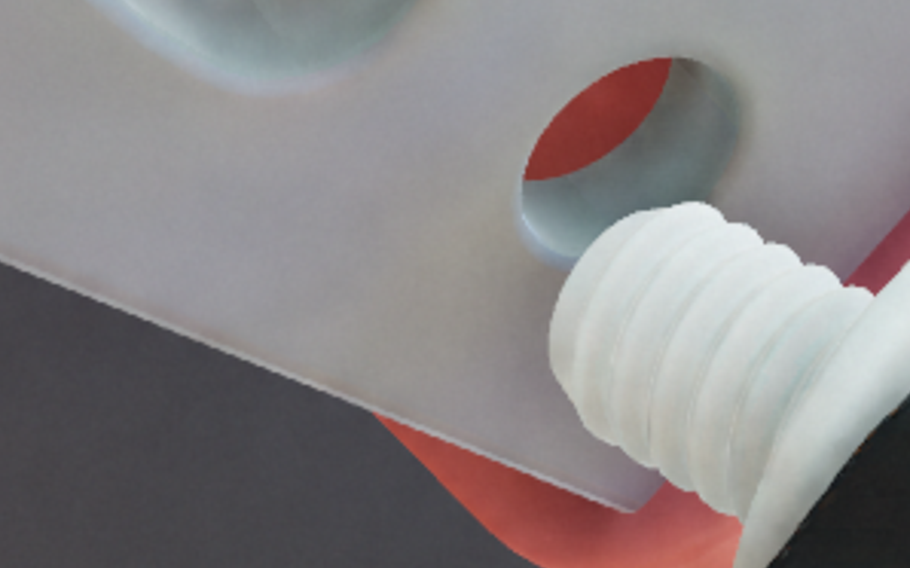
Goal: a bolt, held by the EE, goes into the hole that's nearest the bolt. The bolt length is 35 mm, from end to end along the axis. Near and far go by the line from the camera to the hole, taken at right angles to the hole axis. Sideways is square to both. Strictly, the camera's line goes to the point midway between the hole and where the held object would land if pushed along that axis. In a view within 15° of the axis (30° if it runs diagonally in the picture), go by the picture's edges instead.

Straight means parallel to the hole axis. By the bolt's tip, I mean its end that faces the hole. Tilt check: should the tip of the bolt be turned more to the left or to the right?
right
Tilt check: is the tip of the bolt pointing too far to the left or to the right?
left
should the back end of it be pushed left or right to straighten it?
left
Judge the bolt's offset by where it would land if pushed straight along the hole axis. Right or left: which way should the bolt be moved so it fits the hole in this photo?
right
